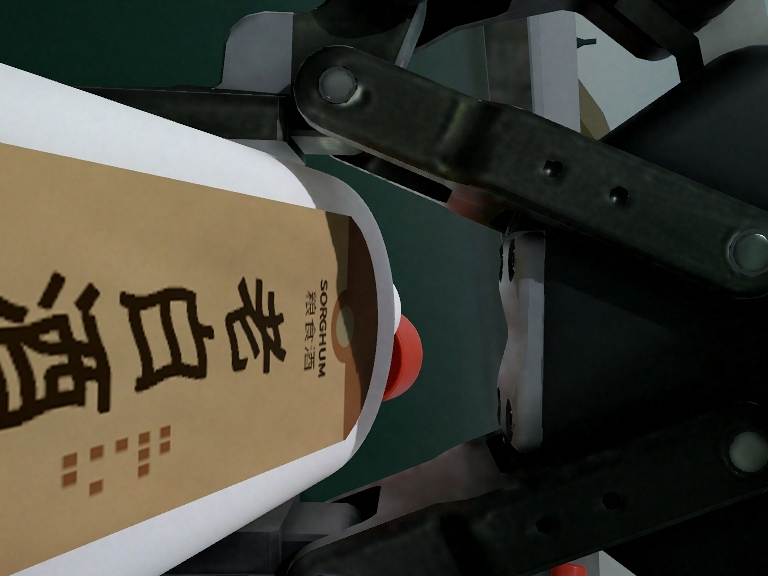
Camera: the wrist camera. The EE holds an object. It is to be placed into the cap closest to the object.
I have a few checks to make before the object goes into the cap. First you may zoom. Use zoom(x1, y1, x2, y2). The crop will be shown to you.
zoom(80, 50, 510, 480)
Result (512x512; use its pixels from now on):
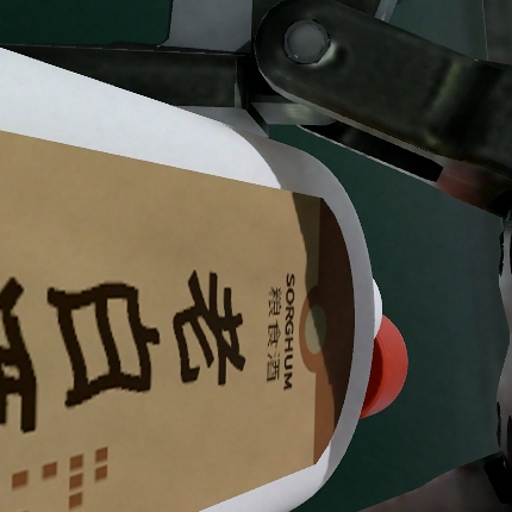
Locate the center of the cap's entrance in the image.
(329, 365)
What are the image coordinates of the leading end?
(334, 308)
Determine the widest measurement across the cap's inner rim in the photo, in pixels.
112 px
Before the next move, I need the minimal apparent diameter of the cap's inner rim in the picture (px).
100 px
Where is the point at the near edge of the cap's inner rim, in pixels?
(381, 361)
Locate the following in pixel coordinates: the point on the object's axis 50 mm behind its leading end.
(226, 317)
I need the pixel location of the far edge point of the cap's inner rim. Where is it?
(279, 369)
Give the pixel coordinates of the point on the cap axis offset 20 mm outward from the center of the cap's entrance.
(291, 371)
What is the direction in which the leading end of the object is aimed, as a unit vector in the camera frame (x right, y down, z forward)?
[0.34, 0.00, 0.94]
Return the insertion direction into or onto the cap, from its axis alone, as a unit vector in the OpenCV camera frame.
[0.38, 0.02, 0.93]
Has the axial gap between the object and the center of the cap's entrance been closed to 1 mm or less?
no
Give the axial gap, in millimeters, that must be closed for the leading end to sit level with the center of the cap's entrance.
10.4 mm
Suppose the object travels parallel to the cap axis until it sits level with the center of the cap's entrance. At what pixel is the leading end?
(351, 308)
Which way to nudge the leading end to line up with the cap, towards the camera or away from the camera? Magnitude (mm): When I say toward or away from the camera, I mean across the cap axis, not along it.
away, 7.2 mm
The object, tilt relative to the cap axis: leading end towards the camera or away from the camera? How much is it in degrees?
away, 2 degrees
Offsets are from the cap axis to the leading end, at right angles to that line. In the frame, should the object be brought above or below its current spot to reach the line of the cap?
Below
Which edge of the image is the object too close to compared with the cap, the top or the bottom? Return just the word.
top
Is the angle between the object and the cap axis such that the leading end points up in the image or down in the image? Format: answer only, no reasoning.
up
